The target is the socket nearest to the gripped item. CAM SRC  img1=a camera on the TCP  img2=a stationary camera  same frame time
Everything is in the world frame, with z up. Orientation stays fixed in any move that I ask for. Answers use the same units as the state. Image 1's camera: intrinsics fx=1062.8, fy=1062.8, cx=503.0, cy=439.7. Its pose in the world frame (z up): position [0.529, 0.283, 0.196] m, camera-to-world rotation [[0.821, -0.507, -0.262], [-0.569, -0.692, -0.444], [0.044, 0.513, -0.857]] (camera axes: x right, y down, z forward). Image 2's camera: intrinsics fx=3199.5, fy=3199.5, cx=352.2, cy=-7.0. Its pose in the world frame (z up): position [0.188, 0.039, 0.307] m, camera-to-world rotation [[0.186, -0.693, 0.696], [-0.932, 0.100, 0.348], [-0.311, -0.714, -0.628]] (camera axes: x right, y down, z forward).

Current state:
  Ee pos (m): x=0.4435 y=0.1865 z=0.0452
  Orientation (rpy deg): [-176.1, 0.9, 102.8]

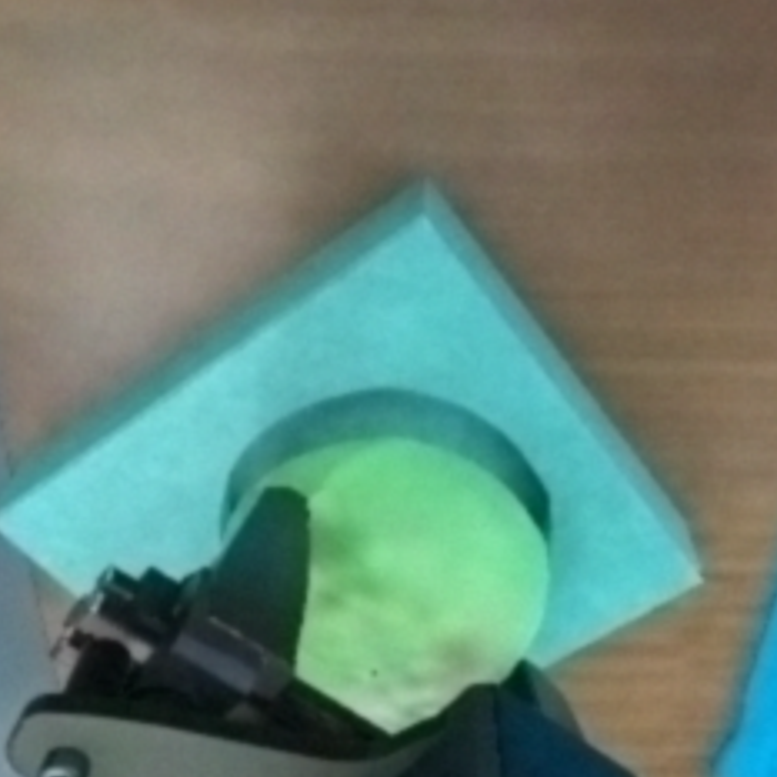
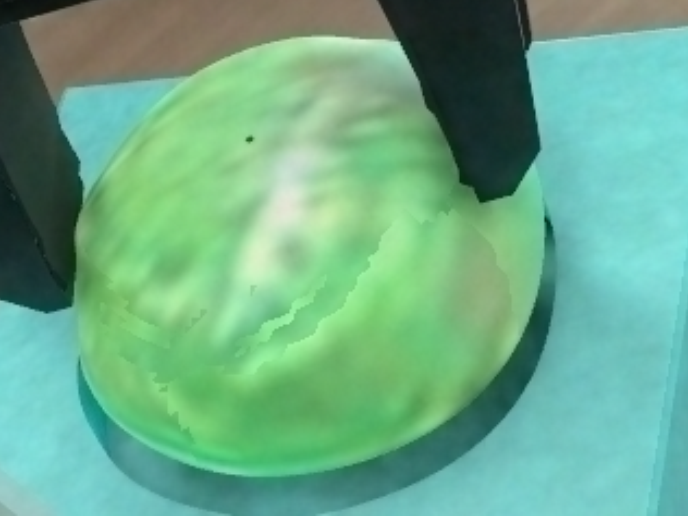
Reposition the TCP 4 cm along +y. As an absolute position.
x=0.4435 y=0.2265 z=0.0452

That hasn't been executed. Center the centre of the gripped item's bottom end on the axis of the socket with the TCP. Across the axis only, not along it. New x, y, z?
x=0.4456 y=0.1894 z=0.0452
